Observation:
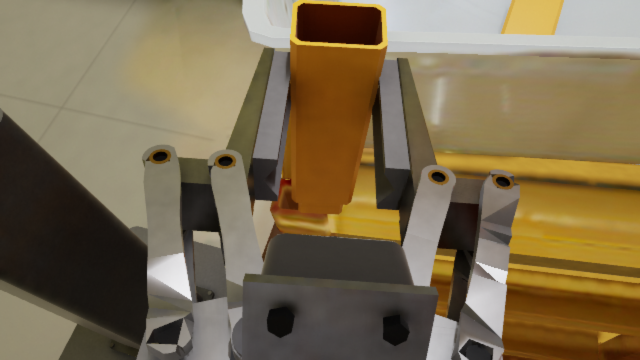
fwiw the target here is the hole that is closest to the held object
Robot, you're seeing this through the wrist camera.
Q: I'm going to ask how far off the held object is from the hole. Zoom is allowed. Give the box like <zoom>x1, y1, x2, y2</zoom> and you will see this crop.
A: <zoom>260, 110, 400, 250</zoom>
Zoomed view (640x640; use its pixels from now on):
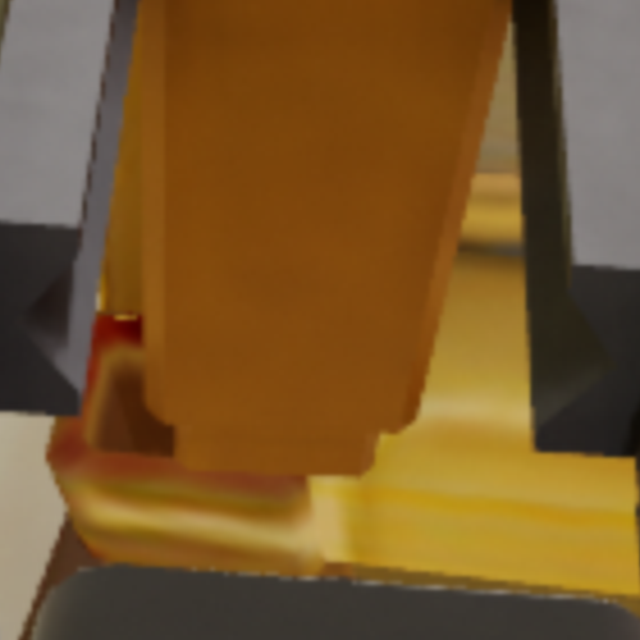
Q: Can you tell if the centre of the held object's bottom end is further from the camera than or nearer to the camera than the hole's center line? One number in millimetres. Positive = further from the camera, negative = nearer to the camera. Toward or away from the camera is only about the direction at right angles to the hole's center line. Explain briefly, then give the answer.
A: Lower end at [275, 419], hole at [188, 403]
Gap along the axis ≈ 4.9 mm
Pushed straight in, it lands at [278, 435]
Its miss has a component of 52.3 px nearer to the camera
Scale that way ≈ 6.54 px/mm
Offset = 52.3 / 6.54 = 8.0 mm
=> -8.0
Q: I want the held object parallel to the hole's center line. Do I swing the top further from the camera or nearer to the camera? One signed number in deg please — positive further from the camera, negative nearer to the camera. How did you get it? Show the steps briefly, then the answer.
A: Lower end at [275, 419]
50 mm back along its center line: [296, 222]
If it were straight, that would be at [235, 219]
The difference has a component of 14.9 px nearer to the camera
At about 7.47 px/mm, that's 14.9 / 7.47 = 2.0 mm
Its top leans asin(2.0 / 50) = 2° that way, so its lower end points further from the camera
=> 2
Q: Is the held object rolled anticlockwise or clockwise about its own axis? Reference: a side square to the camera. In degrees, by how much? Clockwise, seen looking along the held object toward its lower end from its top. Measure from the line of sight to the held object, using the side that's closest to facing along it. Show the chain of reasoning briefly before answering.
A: Across its lower end, its midline runs from [177, 414] to [373, 423]
Square to the camera, that would run from [178, 408] to [372, 429]
So it's rolled about 4° anticlockwise
=> anticlockwise, 4°
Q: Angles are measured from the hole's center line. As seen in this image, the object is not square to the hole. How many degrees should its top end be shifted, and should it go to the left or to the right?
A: 8 degrees, to the left
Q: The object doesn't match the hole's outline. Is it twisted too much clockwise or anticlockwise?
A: anticlockwise
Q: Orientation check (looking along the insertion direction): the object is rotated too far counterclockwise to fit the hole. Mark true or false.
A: True
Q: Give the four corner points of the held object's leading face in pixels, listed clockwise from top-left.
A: [180, 361], [373, 370], [372, 478], [174, 469]
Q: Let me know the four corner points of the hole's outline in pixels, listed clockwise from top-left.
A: [104, 338], [296, 357], [276, 470], [79, 449]
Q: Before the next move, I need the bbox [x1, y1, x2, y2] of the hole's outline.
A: [79, 338, 296, 470]
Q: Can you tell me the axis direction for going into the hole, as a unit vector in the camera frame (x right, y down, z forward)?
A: [0.09, 0.49, 0.87]
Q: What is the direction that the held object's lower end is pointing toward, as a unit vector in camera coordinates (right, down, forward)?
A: [-0.05, 0.48, 0.87]
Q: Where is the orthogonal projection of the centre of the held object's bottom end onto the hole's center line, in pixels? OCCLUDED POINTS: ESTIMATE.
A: [184, 386]
